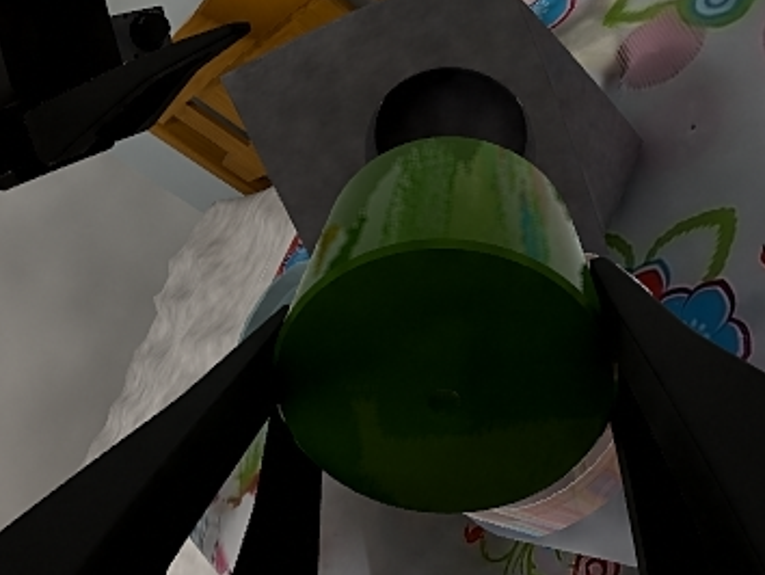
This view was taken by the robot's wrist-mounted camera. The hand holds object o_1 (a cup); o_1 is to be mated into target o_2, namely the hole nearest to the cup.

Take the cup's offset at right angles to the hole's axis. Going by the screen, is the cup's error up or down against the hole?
The error is down on the screen.
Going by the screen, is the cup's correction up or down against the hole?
The correction is up on the screen.
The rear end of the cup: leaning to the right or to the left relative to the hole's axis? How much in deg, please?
left, 1°
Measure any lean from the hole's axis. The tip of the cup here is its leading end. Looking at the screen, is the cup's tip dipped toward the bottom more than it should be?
No
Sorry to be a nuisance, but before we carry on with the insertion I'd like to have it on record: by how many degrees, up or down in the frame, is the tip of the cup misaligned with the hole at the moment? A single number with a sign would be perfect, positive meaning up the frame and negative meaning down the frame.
+5°
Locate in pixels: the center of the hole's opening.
(450, 152)
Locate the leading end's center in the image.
(449, 259)
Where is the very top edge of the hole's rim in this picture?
(451, 67)
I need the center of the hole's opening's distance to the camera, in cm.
19.9 cm
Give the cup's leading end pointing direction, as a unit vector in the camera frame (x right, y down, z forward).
[0.06, -0.54, 0.84]
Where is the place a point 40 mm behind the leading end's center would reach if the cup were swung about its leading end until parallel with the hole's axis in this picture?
(448, 358)
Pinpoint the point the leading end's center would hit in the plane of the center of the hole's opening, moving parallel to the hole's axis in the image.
(451, 173)
